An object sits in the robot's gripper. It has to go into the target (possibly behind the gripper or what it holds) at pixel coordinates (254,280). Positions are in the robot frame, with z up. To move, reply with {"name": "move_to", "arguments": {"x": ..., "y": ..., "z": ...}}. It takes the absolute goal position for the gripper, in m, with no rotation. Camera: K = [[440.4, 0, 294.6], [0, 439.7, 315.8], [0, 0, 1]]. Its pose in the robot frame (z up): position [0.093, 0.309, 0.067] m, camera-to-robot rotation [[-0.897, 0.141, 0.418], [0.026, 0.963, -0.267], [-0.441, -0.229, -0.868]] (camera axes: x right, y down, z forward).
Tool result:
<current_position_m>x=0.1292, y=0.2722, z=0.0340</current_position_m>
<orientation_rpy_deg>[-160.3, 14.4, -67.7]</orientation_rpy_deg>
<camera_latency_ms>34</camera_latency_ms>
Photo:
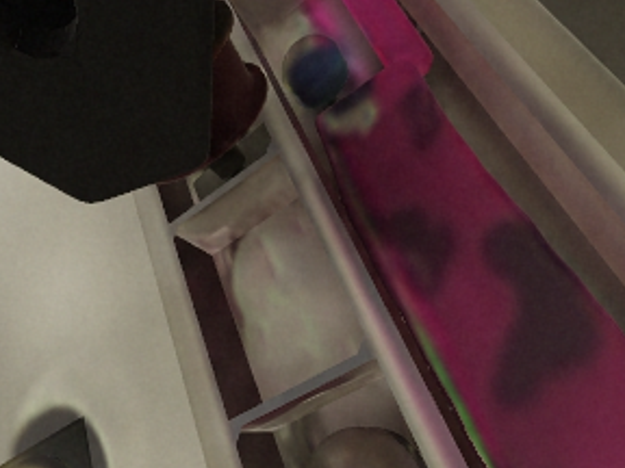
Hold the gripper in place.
{"name": "move_to", "arguments": {"x": 0.1292, "y": 0.2722, "z": 0.0340}}

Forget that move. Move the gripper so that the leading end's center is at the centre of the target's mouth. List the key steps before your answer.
Now at x=0.1292, y=0.2722, z=0.0340
Move by x=0.0099, y=0.0092, z=-0.0307
x: 0.1292 + 0.0099 = 0.1391
y: 0.2722 + 0.0092 = 0.2814
z: 0.0340 - 0.0307 = 0.0033
=> {"name": "move_to", "arguments": {"x": 0.1391, "y": 0.2814, "z": 0.0033}}
